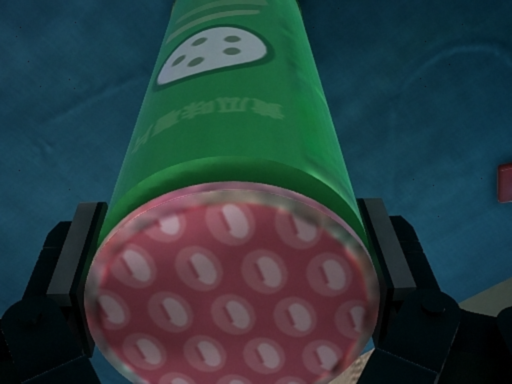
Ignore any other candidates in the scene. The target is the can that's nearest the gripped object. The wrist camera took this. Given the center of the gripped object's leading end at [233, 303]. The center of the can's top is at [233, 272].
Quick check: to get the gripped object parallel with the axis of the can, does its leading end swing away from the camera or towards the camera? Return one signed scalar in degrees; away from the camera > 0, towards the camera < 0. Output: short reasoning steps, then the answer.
If it were straight, the gripped object would be seen about 45° from end-on
It's seen about 42° from end-on
Its tail end leans 45 - 42 = 3° towards the camera, so its leading end points away from the camera
So: -3
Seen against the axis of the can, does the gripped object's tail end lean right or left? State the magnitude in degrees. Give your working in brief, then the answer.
Leading end at [233, 303]
10 mm back along its center line: [233, 333]
If it were straight, that would be at [232, 335]
The difference has a component of 1.0 px right
At about 4.36 px/mm, that's 1.0 / 4.36 = 0.2 mm
Its tail end leans asin(0.2 / 10) = 1° that way, so its leading end points left
So: Right, 1 degree
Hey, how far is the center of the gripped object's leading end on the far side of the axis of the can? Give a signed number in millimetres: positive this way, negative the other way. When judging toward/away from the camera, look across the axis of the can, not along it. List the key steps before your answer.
Leading end at [233, 303], can at [233, 272]
Gap along the axis ≈ 8.0 mm
Pushed straight on, it lands at [234, 281]
Its miss has a component of 8.6 px away from the camera
Scale that way ≈ 2.93 px/mm
Offset = 8.6 / 2.93 = 2.9 mm
So: 2.9
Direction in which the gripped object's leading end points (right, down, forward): [-0.03, -0.53, 0.85]
